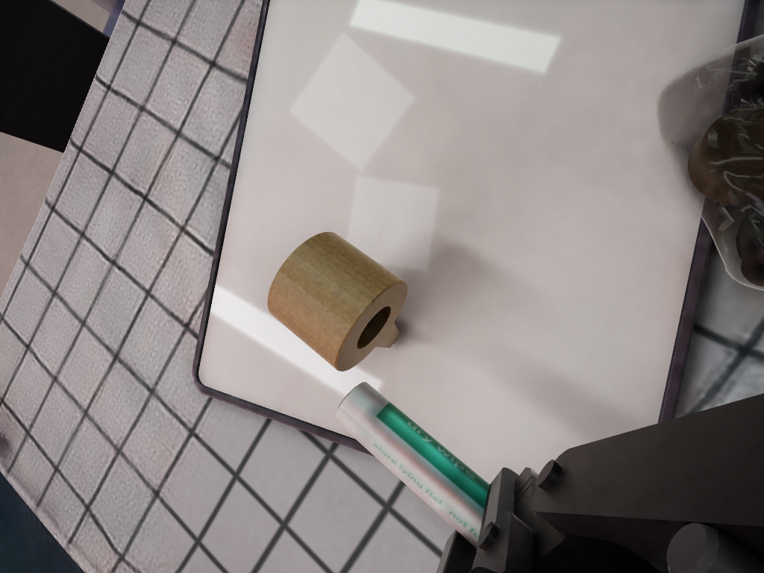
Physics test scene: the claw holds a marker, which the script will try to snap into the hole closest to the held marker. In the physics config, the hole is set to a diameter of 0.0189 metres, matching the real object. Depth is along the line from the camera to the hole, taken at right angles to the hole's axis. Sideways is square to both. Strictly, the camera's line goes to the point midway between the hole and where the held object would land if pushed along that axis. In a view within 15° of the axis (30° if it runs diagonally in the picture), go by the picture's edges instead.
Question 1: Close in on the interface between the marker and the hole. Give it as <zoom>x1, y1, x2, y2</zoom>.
<zoom>70, 163, 480, 573</zoom>
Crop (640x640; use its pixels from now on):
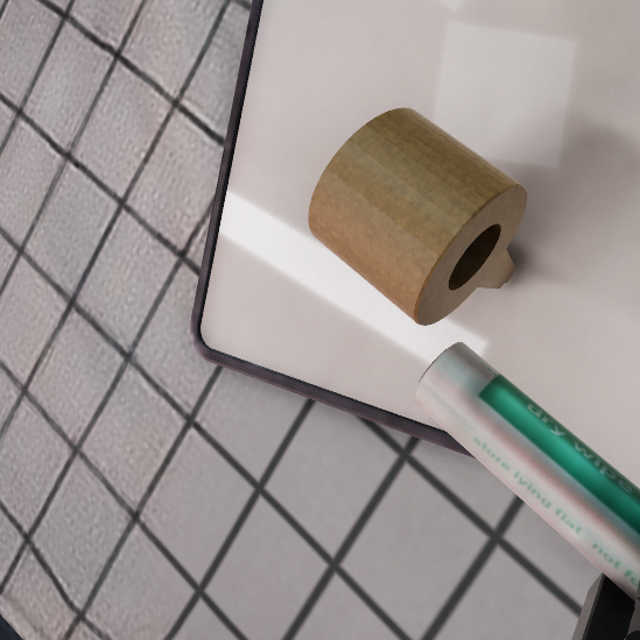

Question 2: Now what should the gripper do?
Move the marker 23.7 mm toward the top of the picture and 13.1 mm away from the viewer. Then slide it straight in.
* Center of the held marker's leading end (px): (435, 368)
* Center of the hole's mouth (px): (475, 257)
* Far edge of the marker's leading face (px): (443, 370)
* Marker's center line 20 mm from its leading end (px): (513, 435)
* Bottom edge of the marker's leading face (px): (411, 399)
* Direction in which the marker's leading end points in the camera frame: [-0.77, -0.56, 0.31]
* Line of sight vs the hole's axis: 74°
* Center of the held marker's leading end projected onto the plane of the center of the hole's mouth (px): (393, 332)
